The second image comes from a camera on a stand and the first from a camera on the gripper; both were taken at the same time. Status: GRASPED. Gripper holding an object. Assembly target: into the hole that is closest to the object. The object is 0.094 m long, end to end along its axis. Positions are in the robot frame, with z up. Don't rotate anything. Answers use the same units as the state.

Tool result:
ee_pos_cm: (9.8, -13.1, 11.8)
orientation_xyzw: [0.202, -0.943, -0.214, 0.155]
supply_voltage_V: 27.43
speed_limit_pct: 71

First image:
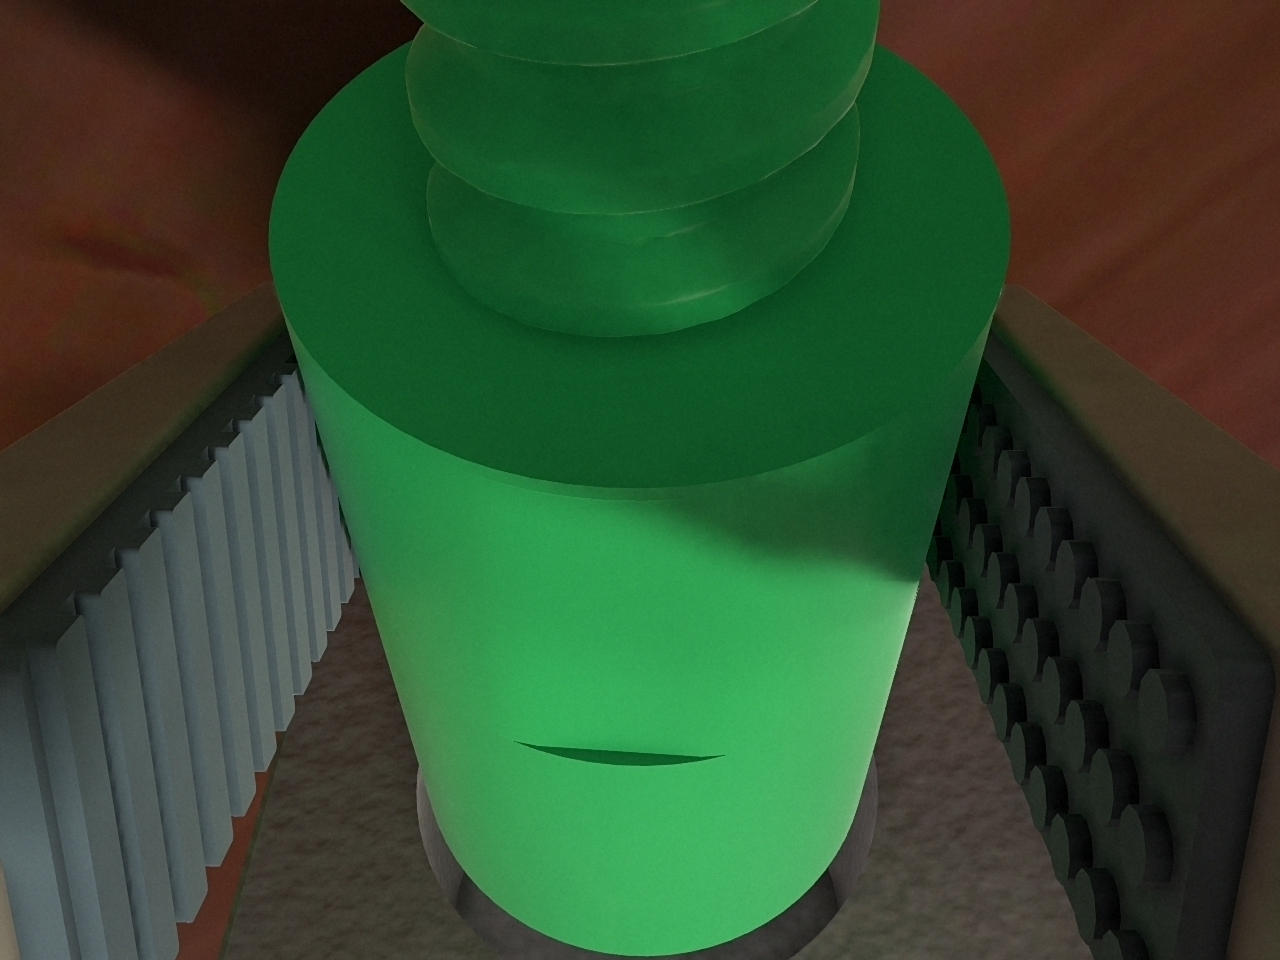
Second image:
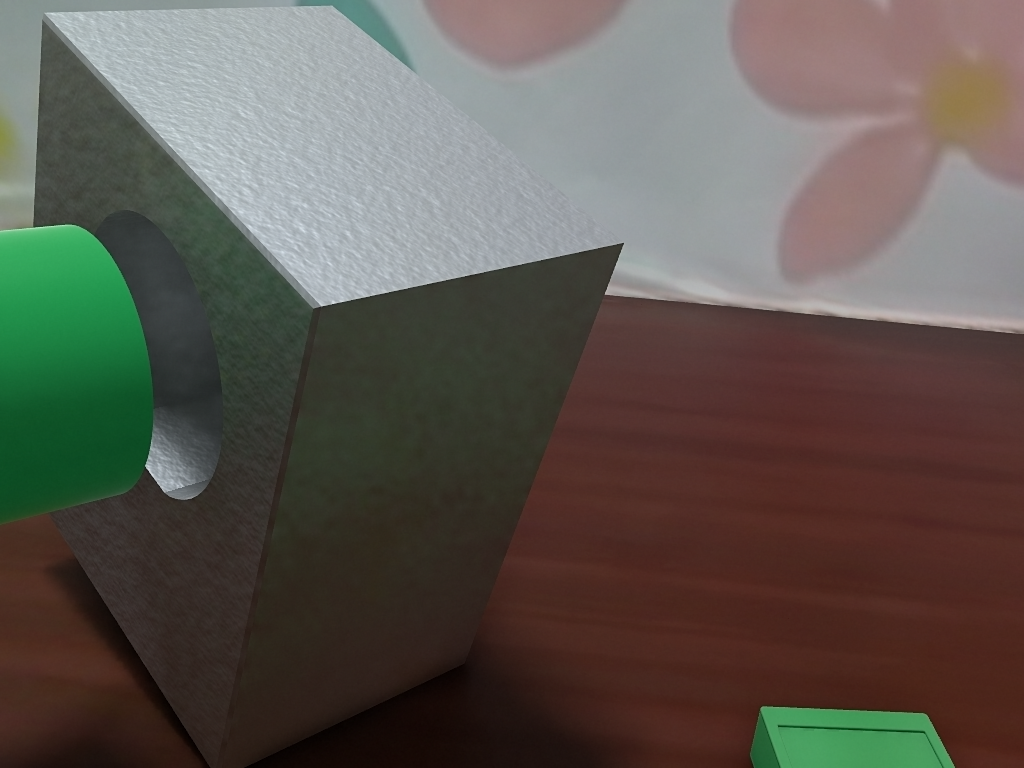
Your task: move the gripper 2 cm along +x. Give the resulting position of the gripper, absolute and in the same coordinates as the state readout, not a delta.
(11.8, -13.1, 11.8)
